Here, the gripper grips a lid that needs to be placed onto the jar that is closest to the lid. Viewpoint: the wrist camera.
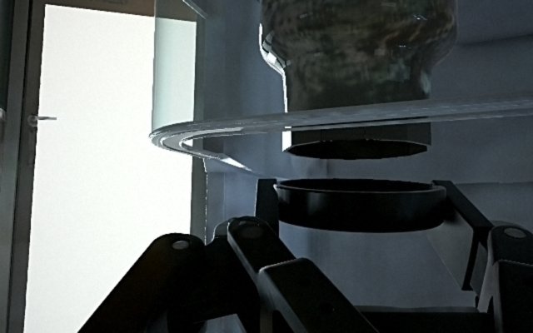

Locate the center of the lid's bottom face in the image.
(356, 184)

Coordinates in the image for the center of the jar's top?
(355, 151)

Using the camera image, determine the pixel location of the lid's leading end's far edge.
(356, 178)

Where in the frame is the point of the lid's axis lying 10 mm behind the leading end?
(355, 212)

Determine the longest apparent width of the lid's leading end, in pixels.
174

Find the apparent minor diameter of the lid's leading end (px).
14

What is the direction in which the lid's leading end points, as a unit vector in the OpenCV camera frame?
[0.01, -1.00, -0.05]

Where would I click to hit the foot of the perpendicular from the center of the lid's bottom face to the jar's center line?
(355, 184)

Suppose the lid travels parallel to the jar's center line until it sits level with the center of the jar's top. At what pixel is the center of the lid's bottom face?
(356, 150)

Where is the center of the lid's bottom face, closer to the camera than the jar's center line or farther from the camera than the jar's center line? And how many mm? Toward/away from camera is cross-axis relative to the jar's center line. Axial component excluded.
Unclear from this view: somewhere between 11 mm closer and 1 mm farther. A closer look or another angle would help.

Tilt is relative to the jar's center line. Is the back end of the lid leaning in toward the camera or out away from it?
away

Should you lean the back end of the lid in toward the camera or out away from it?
toward

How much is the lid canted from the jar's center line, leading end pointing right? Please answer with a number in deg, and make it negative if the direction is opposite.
1
